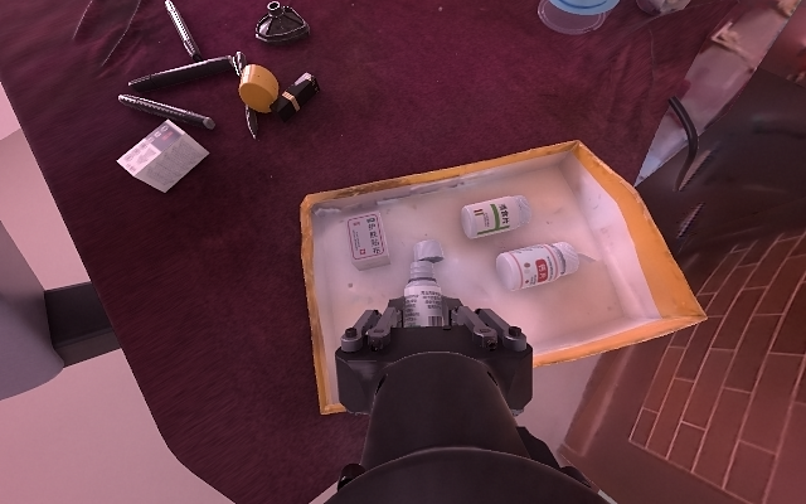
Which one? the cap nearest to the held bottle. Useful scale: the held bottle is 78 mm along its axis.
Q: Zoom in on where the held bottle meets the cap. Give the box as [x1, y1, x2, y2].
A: [370, 220, 500, 350]
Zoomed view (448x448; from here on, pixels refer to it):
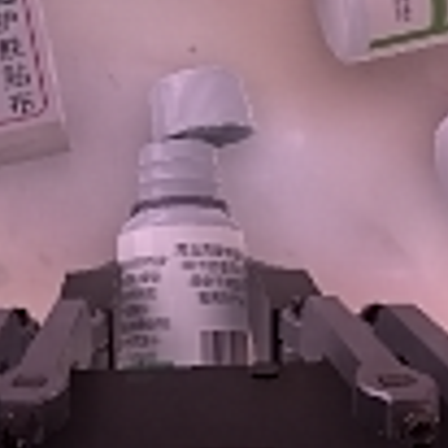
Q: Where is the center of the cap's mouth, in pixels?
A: [205, 139]
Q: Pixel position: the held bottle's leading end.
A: [177, 151]
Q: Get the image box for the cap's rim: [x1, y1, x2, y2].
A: [160, 125, 250, 151]
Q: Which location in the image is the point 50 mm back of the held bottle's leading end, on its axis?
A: [184, 337]
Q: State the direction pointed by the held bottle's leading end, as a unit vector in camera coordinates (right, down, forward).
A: [-0.01, -0.94, 0.35]
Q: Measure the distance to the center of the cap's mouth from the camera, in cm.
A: 23.6 cm
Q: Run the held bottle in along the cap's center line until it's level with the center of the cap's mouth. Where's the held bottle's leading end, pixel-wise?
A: [175, 140]
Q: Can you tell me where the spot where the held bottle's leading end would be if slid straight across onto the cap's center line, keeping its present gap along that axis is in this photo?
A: [206, 149]
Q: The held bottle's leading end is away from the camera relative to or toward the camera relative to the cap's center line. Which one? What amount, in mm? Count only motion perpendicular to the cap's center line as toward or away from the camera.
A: Hard to tell from this view: somewhere between 14 mm toward and 7 mm away. I'd look again from closer, or from another side.
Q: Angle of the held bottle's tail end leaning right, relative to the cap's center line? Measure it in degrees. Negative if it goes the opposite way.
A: -7
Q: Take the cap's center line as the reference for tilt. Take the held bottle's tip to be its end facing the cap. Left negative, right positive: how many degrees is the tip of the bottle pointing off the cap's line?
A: 7°
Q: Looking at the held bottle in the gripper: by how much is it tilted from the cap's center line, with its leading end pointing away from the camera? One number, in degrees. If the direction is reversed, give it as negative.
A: 4
